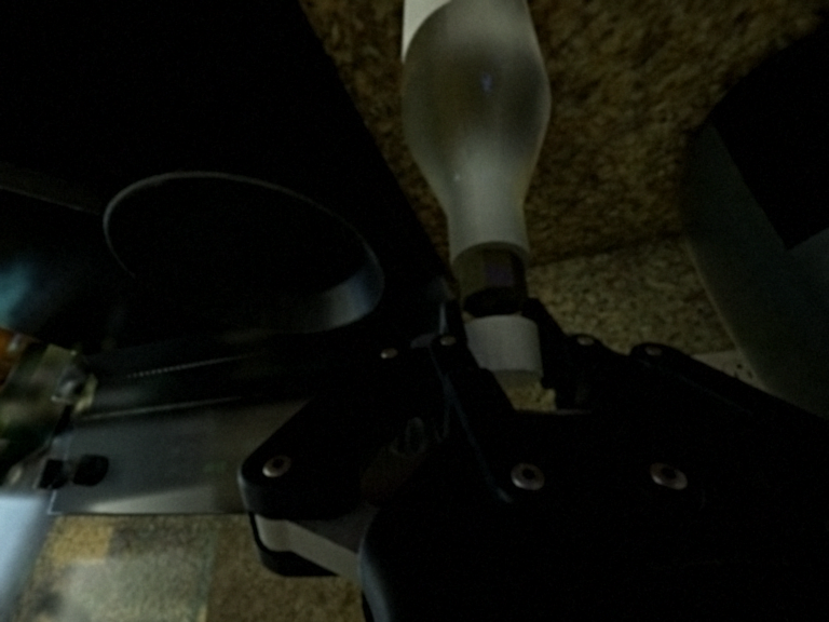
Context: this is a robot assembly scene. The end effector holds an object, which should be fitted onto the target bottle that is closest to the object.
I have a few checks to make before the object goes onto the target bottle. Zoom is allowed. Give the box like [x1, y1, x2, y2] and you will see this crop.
[400, 260, 560, 420]
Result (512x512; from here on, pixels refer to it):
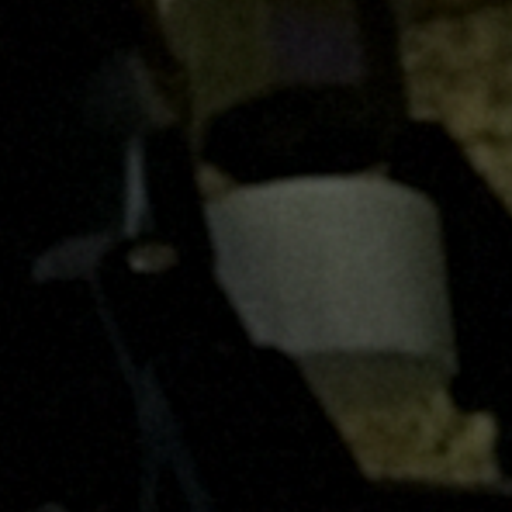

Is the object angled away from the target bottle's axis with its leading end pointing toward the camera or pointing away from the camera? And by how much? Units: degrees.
toward, 4.6°

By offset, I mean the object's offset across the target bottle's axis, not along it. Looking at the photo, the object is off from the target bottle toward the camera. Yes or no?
No

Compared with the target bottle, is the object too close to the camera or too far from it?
Too far

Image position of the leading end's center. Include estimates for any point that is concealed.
(306, 231)

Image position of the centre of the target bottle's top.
(300, 139)

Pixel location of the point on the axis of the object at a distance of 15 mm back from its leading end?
(319, 350)

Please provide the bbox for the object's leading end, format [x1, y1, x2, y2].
[180, 178, 437, 274]

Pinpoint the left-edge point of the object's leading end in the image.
(180, 242)

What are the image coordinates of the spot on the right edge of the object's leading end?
(437, 219)

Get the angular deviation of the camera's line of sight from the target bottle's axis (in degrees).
59.6°

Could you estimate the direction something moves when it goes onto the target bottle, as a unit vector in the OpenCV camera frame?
[0.01, -0.87, 0.50]

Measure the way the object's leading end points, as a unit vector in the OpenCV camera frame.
[-0.01, -0.90, 0.43]

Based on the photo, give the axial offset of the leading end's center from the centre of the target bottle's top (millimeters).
6 mm

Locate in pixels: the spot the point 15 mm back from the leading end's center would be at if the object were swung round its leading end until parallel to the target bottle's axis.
(318, 346)

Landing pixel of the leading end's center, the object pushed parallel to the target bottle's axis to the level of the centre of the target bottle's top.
(301, 185)
